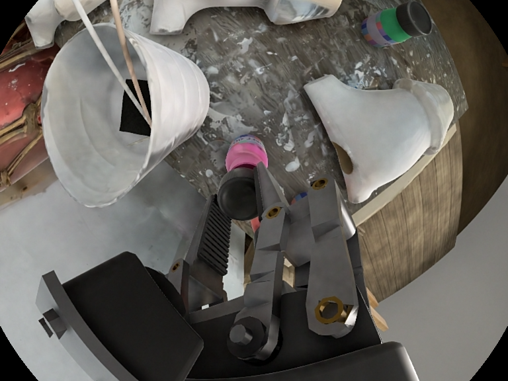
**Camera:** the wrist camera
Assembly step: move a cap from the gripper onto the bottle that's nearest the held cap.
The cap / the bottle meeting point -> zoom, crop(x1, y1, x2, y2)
crop(200, 130, 300, 230)
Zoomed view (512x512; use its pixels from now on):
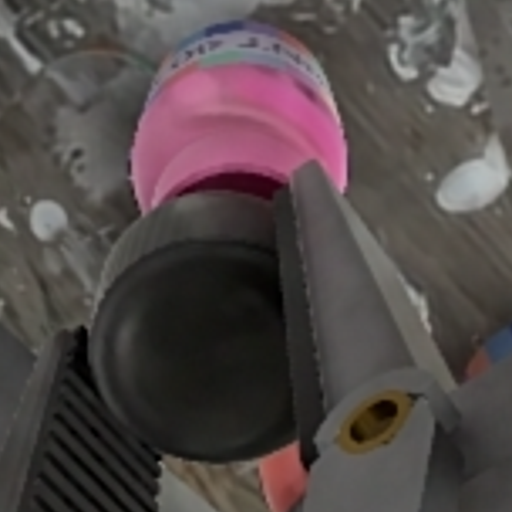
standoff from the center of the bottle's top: 3.6 mm
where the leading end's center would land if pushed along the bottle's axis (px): (219, 292)
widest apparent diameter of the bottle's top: 190 px
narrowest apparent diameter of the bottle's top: 172 px
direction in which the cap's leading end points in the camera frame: [-0.04, -0.46, 0.89]
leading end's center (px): (219, 302)
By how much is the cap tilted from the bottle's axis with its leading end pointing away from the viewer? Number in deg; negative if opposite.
-1
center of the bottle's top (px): (238, 253)
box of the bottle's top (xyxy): [143, 162, 332, 337]
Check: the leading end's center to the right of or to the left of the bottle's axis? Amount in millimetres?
left, 2.5 mm
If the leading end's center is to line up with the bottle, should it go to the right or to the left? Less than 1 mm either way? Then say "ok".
right
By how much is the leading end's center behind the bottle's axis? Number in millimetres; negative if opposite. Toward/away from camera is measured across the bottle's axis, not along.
+6.5
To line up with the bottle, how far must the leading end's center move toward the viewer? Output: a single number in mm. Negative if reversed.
+6.5
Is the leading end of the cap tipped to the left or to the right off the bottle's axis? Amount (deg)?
left, 1°
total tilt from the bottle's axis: 1°
